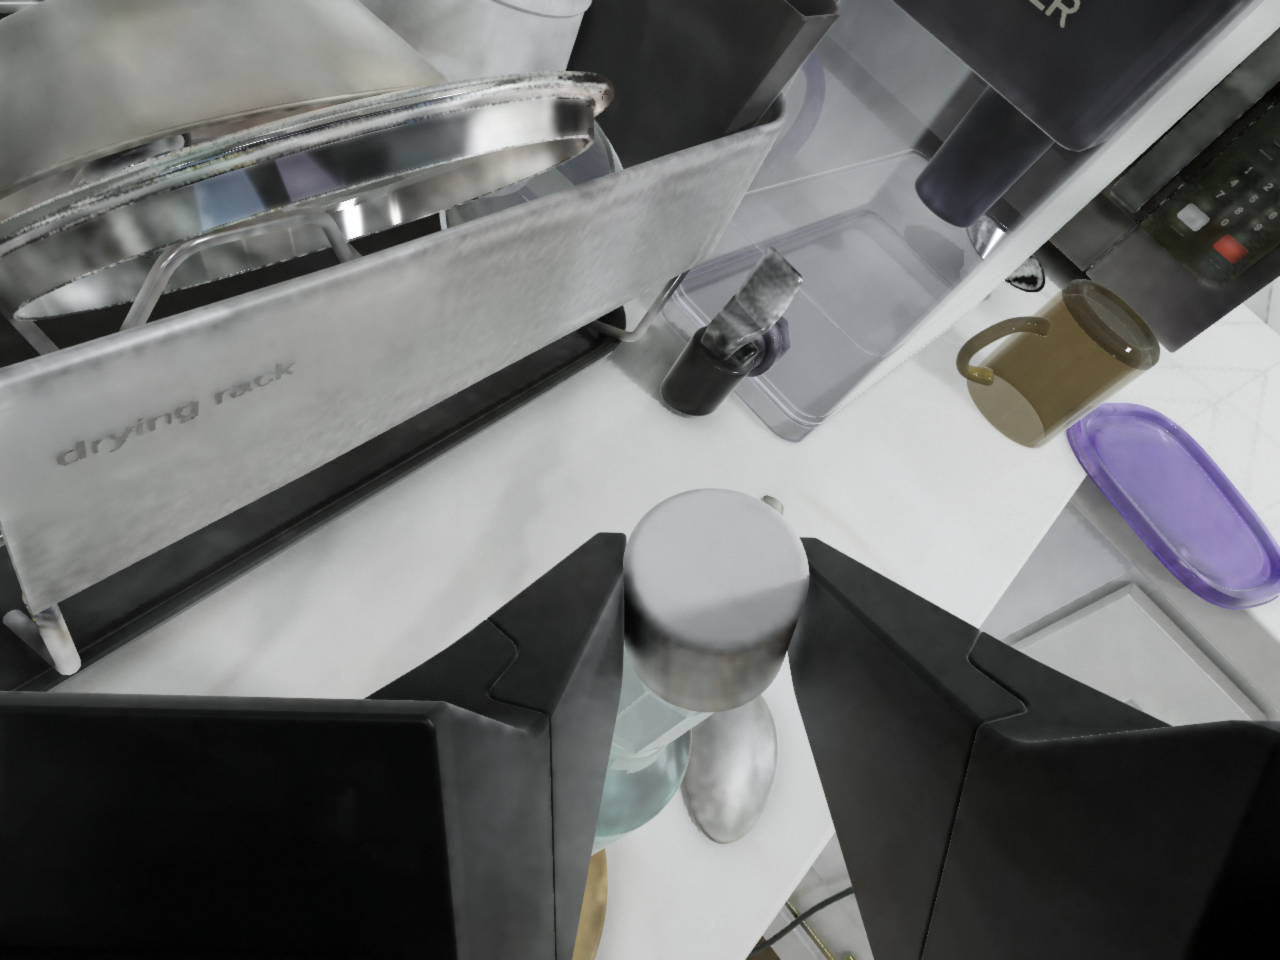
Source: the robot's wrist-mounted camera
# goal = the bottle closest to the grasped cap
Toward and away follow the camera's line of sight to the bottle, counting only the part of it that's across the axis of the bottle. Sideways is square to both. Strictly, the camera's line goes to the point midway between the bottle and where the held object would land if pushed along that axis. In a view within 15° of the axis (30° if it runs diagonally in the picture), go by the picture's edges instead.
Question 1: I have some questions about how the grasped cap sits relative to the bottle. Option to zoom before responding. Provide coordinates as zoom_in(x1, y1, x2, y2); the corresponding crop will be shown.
zoom_in(510, 420, 910, 820)
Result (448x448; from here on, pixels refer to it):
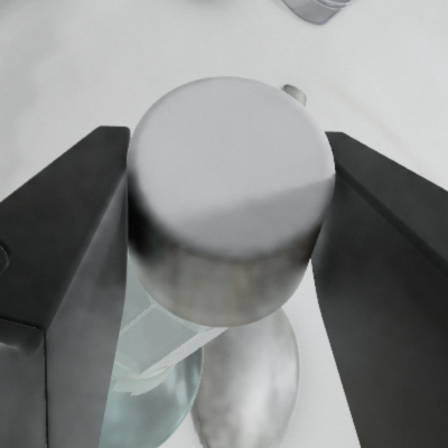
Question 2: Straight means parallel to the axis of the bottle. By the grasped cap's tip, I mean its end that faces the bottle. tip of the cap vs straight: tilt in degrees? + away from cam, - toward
+21°
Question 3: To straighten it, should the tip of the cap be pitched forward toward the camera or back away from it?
The tip should be pitched forward toward the camera.
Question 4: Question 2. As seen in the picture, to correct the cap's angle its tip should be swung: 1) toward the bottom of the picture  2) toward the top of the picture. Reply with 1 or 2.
2
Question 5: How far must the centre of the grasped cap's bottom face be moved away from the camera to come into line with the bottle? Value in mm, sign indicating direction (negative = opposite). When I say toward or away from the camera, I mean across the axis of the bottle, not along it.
0
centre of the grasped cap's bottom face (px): (217, 238)
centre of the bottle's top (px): (194, 266)
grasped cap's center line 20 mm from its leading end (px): (230, 163)
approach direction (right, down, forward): [-0.43, 0.56, 0.71]
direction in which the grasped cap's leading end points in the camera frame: [0.00, 0.57, 0.82]
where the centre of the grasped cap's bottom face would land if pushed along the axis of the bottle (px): (189, 262)
